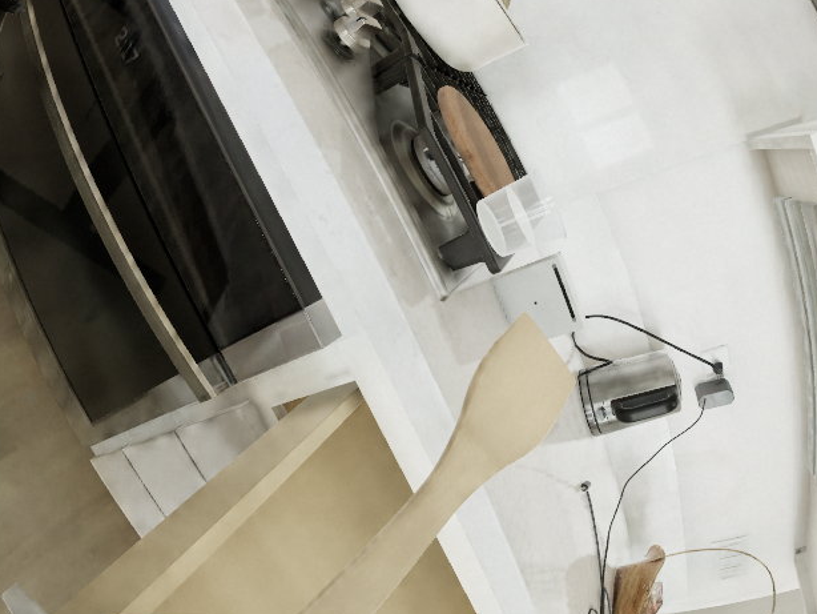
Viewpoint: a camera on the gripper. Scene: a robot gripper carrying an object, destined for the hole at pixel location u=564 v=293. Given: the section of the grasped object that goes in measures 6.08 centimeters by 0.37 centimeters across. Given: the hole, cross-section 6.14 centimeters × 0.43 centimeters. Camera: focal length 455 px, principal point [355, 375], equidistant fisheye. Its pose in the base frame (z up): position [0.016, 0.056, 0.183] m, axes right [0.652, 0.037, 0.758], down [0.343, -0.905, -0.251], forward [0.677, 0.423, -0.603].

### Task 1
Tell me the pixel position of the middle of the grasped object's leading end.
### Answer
[551, 345]

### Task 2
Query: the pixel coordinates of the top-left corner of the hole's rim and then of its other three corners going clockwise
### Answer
[553, 268], [556, 267], [575, 317], [571, 318]

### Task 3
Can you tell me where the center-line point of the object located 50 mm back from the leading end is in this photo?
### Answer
[520, 390]

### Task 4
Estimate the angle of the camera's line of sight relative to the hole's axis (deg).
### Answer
13°

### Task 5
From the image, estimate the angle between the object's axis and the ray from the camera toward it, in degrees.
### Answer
39°

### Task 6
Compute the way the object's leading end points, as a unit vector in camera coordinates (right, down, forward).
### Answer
[0.65, -0.56, 0.51]

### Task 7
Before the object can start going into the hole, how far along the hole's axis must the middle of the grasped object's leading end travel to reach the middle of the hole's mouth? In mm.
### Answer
Can't tell exactly when looking along the axis: roughly 211 to 266 mm. A side view would settle it.

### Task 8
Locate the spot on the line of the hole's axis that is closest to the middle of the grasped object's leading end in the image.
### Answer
[533, 364]

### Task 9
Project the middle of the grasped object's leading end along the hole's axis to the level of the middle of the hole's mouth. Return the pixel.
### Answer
[574, 281]

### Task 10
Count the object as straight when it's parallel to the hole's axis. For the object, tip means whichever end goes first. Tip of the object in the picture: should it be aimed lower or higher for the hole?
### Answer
lower

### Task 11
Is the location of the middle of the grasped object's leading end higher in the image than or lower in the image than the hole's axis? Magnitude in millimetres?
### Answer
Higher, 15 mm

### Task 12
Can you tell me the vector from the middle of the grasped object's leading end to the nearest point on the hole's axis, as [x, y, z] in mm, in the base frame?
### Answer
[6.0, -6.4, -16.1]

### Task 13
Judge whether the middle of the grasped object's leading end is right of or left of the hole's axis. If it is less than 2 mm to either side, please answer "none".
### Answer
Right

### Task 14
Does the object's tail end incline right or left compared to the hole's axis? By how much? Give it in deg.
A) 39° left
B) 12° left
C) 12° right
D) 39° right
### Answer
B

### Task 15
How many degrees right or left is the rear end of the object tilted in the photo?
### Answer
12° left.

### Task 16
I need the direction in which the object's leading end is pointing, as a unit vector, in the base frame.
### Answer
[0.58, 0.75, 0.32]

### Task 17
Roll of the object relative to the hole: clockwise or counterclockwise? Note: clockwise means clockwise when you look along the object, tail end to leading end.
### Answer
Counterclockwise

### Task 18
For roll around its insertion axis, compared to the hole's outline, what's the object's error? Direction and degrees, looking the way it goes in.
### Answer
Counterclockwise 16°
